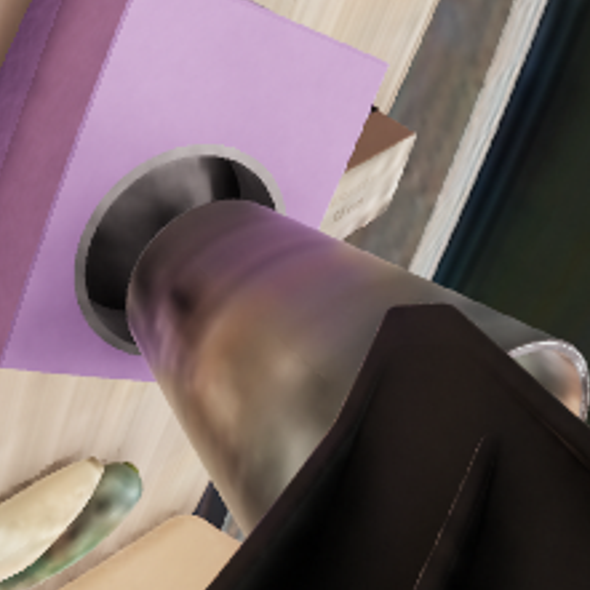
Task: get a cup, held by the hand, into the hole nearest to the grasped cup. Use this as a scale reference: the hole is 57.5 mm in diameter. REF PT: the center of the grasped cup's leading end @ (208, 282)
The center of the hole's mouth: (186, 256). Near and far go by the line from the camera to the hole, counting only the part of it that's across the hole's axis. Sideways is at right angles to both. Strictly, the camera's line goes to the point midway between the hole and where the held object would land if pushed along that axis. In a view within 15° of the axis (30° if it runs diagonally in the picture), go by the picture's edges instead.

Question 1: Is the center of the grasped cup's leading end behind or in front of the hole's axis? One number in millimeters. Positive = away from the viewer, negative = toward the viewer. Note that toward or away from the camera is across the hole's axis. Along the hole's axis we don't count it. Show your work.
Leading end at (208, 282), hole at (186, 256)
Gap along the axis ≈ 3.1 mm
Pushed straight in, it lands at (203, 277)
Its miss has a component of 26.4 px away from the viewer
Scale that way ≈ 2.84 px/mm
Offset = 26.4 / 2.84 = 9.3 mm
Answer: 9.3

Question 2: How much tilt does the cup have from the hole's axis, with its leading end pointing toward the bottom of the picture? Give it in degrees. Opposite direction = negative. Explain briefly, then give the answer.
Leading end at (208, 282)
50 mm back along its center line: (317, 382)
If it were straight, that would be at (313, 384)
The difference has a component of 3.9 px toward the top of the picture
At about 4.42 px/mm, that's 3.9 / 4.42 = 0.9 mm
Its tail end leans asin(0.9 / 50) = 1° that way, so its leading end points toward the bottom of the picture
Answer: 1

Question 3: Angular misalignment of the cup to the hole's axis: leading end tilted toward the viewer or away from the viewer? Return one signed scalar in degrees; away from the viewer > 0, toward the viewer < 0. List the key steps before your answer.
Leading end at (208, 282)
50 mm back along its center line: (317, 382)
If it were straight, that would be at (313, 384)
The difference has a component of 1.4 px away from the viewer
At about 2.71 px/mm, that's 1.4 / 2.71 = 0.5 mm
Its tail end leans asin(0.5 / 50) = 1° that way, so its leading end points toward the viewer
Answer: -1
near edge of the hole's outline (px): (122, 191)
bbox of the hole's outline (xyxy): [85, 155, 277, 348]
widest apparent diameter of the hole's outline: 214 px
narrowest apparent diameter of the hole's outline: 168 px
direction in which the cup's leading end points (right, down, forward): [-0.53, -0.34, 0.78]
